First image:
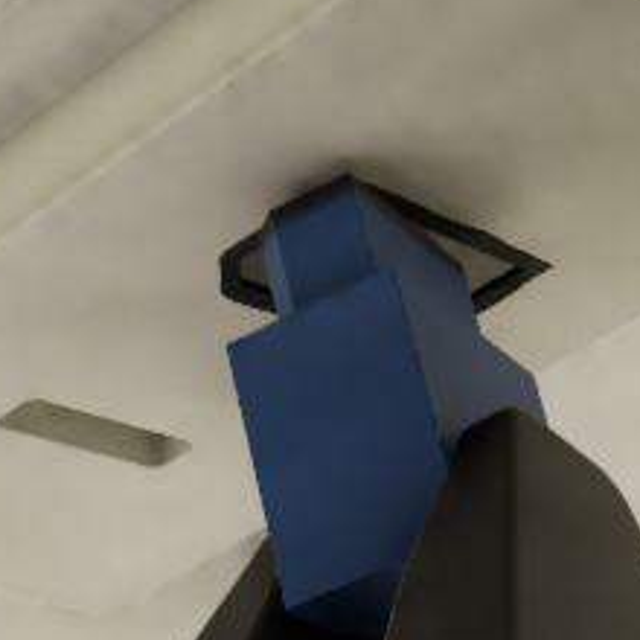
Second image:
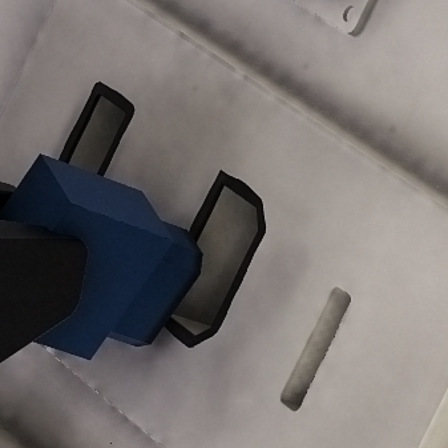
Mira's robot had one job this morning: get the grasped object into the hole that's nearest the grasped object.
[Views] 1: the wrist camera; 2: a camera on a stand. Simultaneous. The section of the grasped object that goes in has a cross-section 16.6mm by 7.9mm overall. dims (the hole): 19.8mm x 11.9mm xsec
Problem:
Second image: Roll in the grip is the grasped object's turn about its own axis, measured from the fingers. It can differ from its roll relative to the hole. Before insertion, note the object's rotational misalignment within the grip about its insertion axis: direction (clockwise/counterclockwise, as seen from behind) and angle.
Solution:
Clockwise, 13°
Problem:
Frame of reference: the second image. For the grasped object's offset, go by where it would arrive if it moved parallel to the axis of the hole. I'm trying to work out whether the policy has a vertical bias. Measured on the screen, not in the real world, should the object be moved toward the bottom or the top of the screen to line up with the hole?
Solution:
Top
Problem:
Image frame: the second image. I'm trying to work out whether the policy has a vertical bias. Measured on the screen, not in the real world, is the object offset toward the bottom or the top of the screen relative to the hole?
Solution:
Bottom
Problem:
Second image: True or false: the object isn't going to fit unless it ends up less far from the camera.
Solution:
True
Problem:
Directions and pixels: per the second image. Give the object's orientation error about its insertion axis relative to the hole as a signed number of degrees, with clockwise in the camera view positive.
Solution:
14°
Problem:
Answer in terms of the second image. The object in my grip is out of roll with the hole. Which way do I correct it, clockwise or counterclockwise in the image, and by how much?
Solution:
Counterclockwise, by 14°.
